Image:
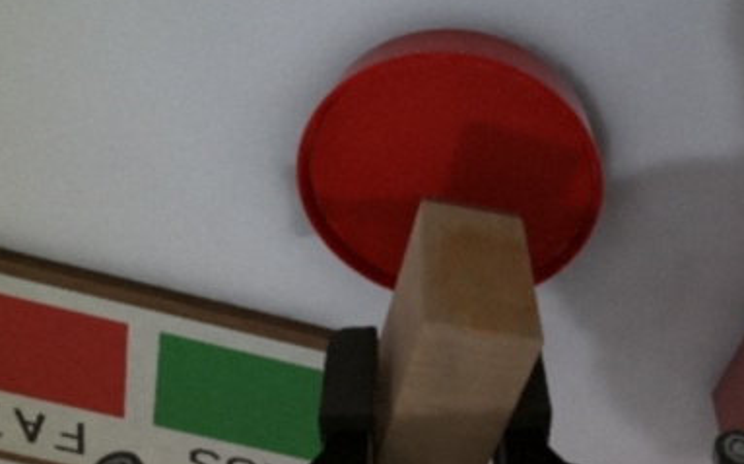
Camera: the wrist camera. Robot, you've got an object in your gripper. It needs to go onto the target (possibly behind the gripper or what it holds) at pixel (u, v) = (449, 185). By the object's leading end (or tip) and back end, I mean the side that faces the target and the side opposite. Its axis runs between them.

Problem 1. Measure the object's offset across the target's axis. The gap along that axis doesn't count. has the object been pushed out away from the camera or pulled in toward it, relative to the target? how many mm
pushed out away from the camera, 4.4 mm

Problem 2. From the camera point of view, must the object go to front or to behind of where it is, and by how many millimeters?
To front, 4.4 mm

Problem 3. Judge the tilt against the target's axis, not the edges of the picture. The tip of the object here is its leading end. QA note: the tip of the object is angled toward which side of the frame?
Left

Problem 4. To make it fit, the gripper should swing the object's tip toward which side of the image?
Right

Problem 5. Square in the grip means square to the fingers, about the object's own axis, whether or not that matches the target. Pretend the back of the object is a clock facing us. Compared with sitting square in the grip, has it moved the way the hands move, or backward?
It has moved the way the hands move, 13°.

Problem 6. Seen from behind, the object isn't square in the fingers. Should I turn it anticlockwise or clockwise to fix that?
anticlockwise

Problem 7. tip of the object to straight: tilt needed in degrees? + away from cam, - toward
-2°

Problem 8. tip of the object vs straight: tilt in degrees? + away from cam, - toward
+2°

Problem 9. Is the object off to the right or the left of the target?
It's off to the right.

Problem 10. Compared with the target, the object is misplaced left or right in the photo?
Right

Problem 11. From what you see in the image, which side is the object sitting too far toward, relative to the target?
The right
